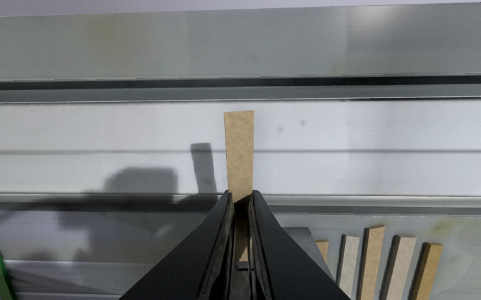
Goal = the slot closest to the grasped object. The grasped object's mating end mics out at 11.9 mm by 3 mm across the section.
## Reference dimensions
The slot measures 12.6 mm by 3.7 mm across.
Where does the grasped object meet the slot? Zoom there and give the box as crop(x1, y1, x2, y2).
crop(200, 190, 300, 290)
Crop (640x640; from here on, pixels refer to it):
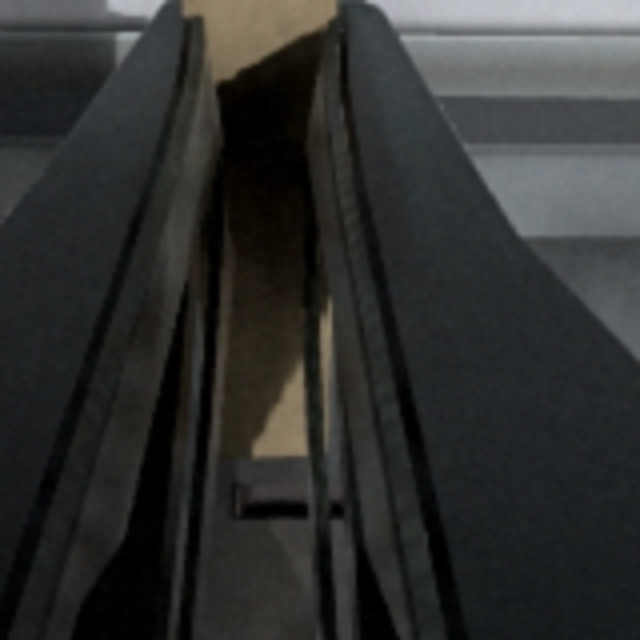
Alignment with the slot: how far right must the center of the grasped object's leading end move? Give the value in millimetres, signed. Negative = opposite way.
3
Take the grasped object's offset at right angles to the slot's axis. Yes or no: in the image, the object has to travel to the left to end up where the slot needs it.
No
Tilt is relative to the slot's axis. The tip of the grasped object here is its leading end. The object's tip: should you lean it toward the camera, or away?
toward
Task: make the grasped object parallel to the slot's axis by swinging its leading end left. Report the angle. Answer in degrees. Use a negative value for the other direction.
0
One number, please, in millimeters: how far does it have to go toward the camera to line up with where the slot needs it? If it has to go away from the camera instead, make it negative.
+4 mm
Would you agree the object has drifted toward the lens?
No
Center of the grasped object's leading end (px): (267, 446)
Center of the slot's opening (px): (303, 501)
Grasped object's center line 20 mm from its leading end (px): (263, 287)
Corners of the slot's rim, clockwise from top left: (237, 483), (370, 484), (372, 519), (235, 517)
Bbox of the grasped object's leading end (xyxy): [206, 431, 328, 462]
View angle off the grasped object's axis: 38°
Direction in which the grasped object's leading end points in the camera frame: [0.02, 0.93, 0.36]
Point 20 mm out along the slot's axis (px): (300, 319)
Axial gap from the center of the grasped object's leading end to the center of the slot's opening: 3 mm
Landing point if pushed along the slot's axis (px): (268, 468)
